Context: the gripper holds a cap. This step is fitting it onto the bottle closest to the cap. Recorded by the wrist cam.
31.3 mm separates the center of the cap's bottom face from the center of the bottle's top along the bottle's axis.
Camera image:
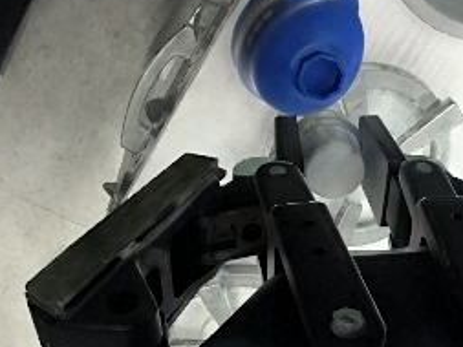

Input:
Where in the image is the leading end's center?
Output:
[324, 141]
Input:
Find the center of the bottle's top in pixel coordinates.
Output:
[322, 78]
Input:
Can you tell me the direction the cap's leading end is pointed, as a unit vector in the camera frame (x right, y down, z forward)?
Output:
[-0.01, -0.32, 0.95]
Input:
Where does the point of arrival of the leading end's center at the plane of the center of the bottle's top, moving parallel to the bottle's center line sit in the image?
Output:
[305, 111]
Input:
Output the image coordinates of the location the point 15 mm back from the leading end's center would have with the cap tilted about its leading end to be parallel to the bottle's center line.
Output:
[335, 159]
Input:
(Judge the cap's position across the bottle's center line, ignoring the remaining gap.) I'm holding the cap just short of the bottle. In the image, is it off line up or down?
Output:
down
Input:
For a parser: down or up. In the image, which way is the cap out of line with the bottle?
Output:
down
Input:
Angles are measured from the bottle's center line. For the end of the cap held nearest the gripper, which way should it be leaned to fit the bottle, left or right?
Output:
right
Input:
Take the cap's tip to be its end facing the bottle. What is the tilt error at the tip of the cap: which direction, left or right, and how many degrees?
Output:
Right, 5°
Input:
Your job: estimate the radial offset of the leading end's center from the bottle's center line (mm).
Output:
15
